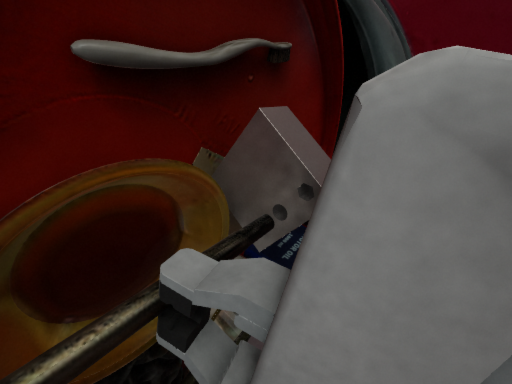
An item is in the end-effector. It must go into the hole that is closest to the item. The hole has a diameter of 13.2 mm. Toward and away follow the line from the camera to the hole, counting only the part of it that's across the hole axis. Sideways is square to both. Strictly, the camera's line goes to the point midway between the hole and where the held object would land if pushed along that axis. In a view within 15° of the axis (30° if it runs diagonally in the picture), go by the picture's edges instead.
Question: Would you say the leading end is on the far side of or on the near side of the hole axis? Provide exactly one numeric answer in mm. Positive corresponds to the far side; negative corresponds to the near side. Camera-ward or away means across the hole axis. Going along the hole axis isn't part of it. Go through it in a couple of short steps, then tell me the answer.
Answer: Leading end at x=268, y=221, hole at x=279, y=212
Gap along the axis ≈ 19.8 mm
Pushed straight in, it lands at x=283, y=211
Its miss has a component of 4.0 px to the near side
Scale that way ≈ 1.02 px/mm
Offset = 4.0 / 1.02 = 3.9 mm
Answer: -3.9
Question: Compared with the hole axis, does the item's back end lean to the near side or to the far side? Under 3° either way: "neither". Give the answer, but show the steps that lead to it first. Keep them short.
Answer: If it were straight, the item would be seen about 45° from end-on
It's seen about 46° from end-on
Its back end leans 46 - 45 = 1° to the far side, so its leading end points to the near side
Answer: neither
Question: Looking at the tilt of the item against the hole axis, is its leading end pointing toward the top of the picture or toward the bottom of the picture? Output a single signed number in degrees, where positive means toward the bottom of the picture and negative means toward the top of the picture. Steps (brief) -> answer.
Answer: Leading end at x=268, y=221
50 mm back along its center line: x=211, y=260
If it were straight, that would be at x=212, y=258
The difference has a component of 0.9 px toward the bottom of the picture
At about 1.92 px/mm, that's 0.9 / 1.92 = 0.5 mm
Its back end leans asin(0.5 / 50) = 1° that way, so its leading end points toward the top of the picture
Answer: -1
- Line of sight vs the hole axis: 41°
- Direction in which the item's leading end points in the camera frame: [0.63, -0.32, 0.71]
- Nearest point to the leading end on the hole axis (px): x=264, y=222
